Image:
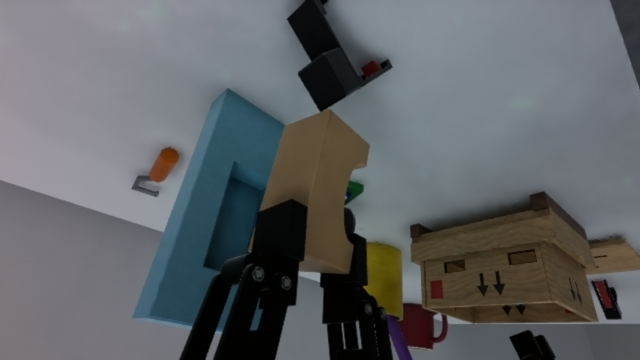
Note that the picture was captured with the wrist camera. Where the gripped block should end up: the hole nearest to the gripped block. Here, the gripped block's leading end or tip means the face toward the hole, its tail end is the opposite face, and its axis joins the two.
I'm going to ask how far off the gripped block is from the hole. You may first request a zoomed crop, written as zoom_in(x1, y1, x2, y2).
zoom_in(130, 90, 360, 320)
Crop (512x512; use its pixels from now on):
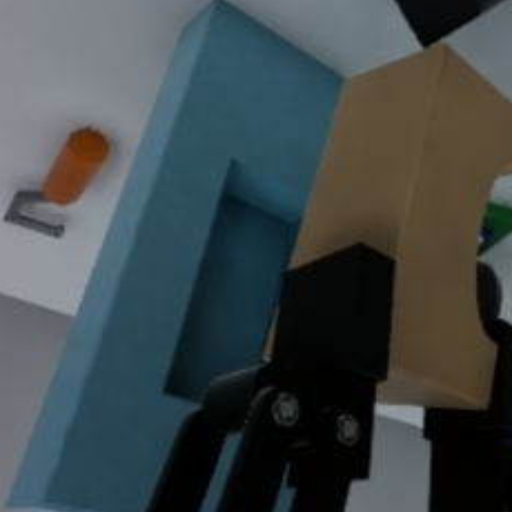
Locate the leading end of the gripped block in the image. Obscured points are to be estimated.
(358, 239)
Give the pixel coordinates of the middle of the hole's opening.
(254, 287)
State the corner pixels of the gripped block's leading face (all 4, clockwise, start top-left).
(342, 80), (433, 148), (375, 404), (259, 359)
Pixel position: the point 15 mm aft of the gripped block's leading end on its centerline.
(412, 230)
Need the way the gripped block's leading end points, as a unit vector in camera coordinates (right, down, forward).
[-0.73, 0.15, 0.67]
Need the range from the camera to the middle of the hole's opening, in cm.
18.7 cm
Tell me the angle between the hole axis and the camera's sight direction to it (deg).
34
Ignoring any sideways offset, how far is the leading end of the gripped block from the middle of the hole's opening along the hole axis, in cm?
4.30 cm
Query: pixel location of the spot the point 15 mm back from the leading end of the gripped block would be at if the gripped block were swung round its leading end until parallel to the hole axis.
(408, 218)
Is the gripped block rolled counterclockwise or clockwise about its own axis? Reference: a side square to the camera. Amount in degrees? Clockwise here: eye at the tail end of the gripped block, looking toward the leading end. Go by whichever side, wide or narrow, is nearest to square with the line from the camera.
31° clockwise
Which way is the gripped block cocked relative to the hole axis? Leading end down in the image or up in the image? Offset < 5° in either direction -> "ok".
up
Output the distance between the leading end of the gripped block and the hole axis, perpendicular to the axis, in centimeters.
0.21
